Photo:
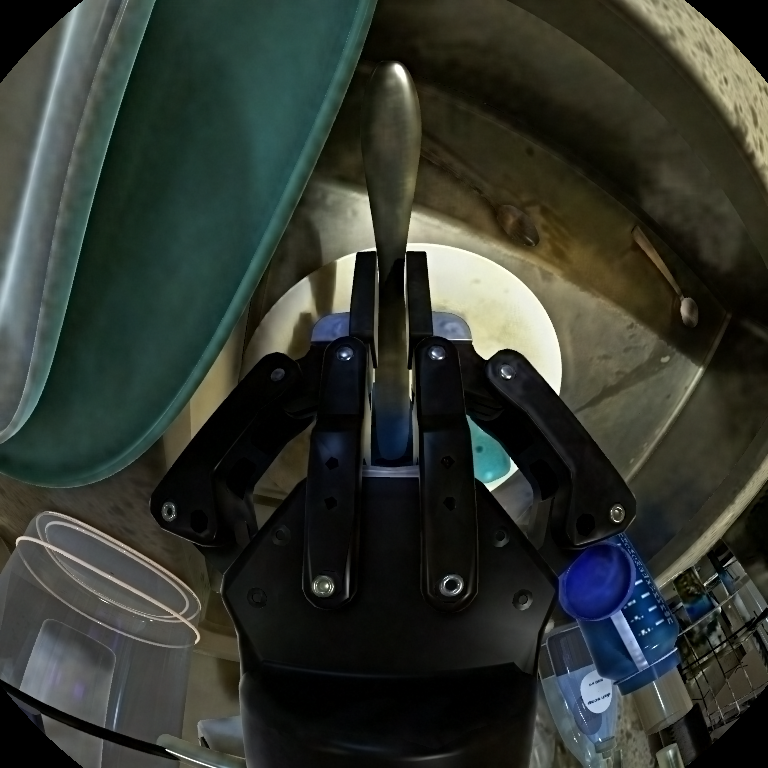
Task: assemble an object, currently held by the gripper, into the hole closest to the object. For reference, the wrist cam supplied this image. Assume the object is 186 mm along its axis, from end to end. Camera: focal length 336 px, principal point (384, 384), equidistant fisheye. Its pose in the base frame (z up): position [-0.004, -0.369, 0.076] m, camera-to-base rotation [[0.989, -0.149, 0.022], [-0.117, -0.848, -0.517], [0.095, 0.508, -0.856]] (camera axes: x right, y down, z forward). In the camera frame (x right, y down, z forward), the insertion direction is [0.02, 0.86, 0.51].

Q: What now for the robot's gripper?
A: Swing the object's rear end 6° farther from the camera, pivoting on its leading end. Then slide it straight in.

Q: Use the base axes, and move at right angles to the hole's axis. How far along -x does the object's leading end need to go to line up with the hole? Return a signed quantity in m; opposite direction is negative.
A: -0.0005

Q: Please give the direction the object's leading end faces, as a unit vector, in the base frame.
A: [-0.09, -0.99, -0.10]

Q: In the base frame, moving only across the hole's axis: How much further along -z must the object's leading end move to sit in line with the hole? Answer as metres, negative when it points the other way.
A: 0.0000

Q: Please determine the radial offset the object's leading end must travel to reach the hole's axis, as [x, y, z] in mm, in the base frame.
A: [0.5, 0.0, 0.0]

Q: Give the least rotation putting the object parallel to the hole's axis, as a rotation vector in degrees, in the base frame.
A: [-6, 1, 0]
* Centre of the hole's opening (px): (393, 460)
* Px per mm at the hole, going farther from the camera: 1.2
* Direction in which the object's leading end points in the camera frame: [0.02, 0.80, 0.60]
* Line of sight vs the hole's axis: 46°
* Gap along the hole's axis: 0.0006 m
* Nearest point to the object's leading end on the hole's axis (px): (393, 459)
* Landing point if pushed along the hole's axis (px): (392, 460)
